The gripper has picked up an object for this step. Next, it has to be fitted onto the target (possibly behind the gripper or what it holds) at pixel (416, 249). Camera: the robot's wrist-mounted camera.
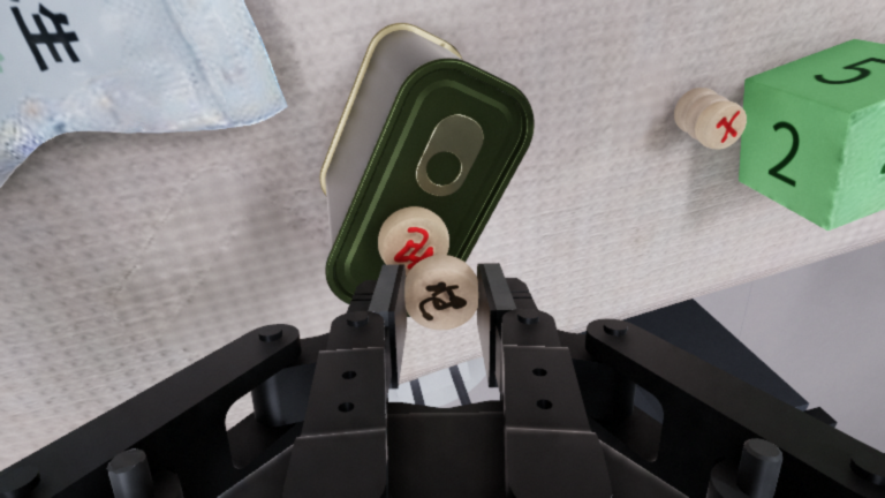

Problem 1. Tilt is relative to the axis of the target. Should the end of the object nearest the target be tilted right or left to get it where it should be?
left
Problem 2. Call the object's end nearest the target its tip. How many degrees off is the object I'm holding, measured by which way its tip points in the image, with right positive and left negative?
11°
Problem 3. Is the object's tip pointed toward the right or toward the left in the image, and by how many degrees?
Toward the right, 11°
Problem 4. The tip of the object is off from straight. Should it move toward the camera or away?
toward
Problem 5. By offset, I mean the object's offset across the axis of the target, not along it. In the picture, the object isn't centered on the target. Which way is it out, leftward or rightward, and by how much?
Rightward, 3.5 mm
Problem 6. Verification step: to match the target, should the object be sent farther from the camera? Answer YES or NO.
NO
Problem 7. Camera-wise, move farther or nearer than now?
Nearer
